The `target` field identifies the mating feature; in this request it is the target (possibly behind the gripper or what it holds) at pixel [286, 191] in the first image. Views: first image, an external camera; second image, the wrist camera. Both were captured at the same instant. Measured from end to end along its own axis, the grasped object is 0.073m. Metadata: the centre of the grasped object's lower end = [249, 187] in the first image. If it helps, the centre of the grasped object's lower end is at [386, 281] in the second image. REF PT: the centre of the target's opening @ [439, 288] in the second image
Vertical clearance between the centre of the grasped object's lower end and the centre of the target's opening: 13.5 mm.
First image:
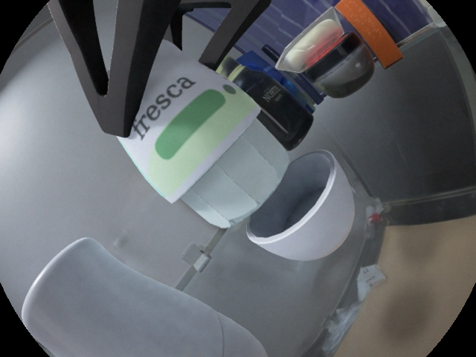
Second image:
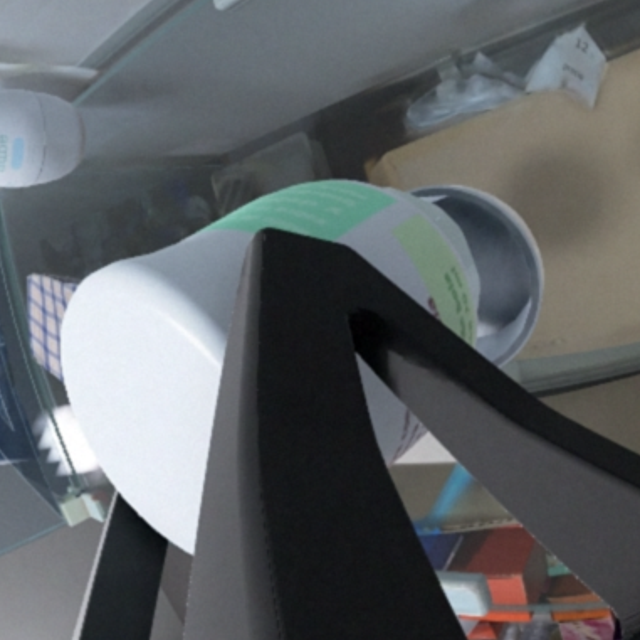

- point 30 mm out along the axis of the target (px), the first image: [236, 146]
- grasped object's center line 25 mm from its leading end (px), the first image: [208, 148]
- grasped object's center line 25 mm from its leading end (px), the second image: [336, 319]
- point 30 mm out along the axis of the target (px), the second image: [392, 326]
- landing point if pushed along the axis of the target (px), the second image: [407, 268]
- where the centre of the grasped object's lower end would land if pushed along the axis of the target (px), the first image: [270, 205]
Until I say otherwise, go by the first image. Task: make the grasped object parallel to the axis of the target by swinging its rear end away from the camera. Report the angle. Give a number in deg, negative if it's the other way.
3
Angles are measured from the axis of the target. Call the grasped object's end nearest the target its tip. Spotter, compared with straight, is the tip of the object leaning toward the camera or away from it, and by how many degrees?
Away from the camera, 3°
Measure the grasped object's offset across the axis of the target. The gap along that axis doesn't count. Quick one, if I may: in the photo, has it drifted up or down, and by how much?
Down, 9.6 mm
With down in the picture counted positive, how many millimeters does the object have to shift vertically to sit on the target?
-9.6 mm
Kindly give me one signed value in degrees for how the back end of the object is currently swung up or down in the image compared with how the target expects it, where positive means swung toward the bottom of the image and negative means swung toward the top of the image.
-2°
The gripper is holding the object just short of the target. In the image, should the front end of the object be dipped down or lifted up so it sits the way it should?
up
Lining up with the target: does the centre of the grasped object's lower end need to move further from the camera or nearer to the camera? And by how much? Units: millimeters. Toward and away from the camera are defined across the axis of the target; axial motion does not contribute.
3.0 mm nearer
